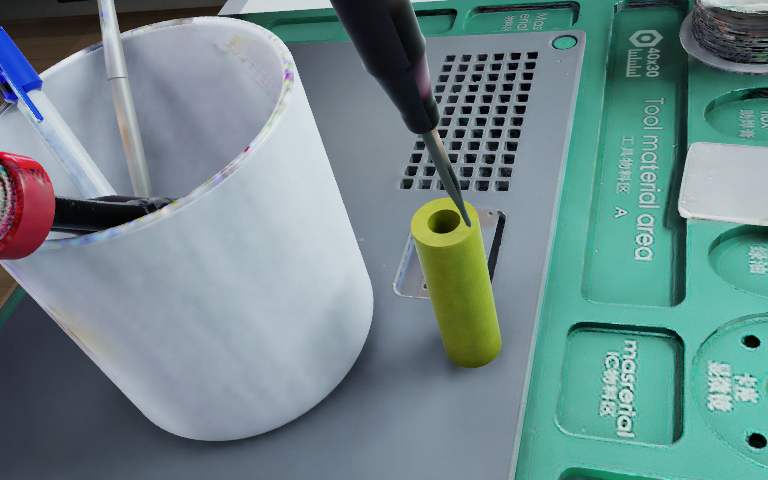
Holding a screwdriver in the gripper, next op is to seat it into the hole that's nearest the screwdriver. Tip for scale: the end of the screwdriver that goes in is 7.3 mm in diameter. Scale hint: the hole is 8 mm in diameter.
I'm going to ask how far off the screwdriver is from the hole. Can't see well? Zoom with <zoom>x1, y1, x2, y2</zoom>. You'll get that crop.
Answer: <zoom>400, 110, 550, 260</zoom>
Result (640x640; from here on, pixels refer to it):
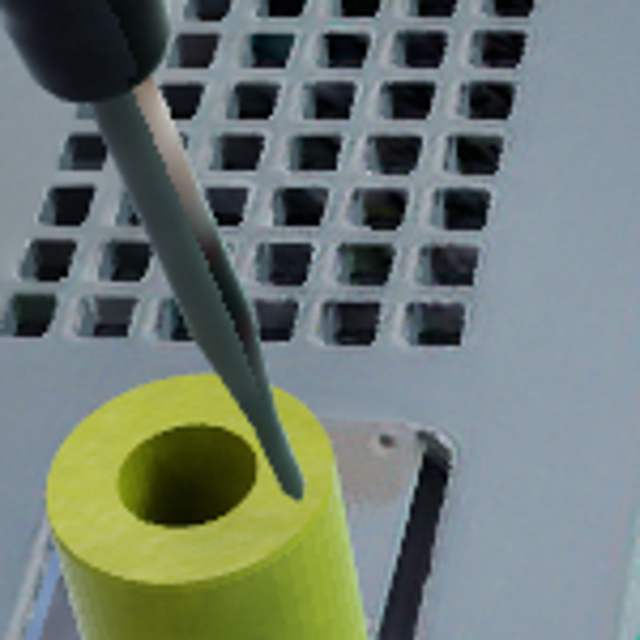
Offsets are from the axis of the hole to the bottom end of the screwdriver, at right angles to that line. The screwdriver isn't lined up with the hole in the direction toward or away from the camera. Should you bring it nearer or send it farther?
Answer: Farther
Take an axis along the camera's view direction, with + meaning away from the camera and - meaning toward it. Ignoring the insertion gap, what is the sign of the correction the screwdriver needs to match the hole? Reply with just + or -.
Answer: +
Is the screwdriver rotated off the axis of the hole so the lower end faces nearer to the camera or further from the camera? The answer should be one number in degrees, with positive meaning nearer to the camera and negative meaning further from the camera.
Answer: -3
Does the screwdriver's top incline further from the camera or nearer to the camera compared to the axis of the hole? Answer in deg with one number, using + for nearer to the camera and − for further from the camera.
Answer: 3
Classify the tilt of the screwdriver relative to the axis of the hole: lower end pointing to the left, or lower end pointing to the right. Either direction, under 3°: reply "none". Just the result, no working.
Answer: Right
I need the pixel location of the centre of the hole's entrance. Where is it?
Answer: (187, 475)
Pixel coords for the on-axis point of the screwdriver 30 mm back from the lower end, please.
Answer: (133, 119)
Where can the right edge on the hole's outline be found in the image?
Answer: (257, 459)
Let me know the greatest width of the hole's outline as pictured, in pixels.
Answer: 143 px
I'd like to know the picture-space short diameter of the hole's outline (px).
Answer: 101 px
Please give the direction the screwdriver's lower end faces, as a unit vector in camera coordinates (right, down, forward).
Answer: [0.35, 0.59, 0.73]
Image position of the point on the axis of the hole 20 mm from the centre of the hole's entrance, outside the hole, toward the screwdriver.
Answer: (124, 208)
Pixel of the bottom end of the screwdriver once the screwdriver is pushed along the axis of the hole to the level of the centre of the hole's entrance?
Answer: (301, 509)
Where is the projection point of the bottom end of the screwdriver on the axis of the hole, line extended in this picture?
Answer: (184, 464)
